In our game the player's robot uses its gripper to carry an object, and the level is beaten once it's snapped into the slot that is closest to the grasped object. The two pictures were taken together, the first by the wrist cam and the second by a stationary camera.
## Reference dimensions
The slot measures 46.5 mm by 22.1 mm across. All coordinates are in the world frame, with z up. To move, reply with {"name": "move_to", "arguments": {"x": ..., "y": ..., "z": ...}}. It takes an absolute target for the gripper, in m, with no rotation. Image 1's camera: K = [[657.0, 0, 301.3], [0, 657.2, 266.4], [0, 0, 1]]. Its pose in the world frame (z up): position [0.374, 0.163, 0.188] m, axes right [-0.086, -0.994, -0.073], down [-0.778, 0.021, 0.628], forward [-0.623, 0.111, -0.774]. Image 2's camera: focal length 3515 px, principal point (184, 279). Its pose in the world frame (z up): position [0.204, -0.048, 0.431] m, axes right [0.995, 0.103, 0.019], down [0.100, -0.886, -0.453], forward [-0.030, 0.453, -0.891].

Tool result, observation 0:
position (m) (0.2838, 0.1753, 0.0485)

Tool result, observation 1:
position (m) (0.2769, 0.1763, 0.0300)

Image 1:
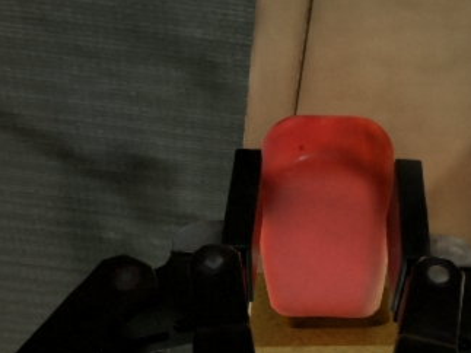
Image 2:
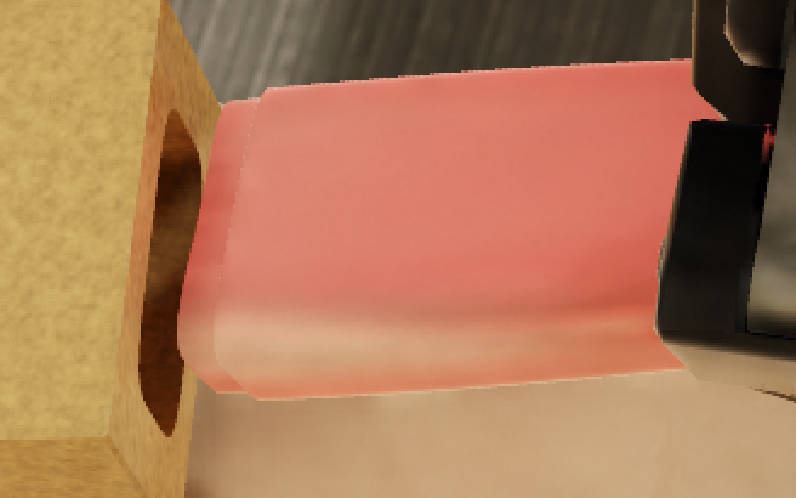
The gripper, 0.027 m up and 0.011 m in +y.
{"name": "move_to", "arguments": {"x": 0.2769, "y": 0.1873, "z": 0.0570}}

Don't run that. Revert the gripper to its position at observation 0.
{"name": "move_to", "arguments": {"x": 0.2838, "y": 0.1753, "z": 0.0485}}
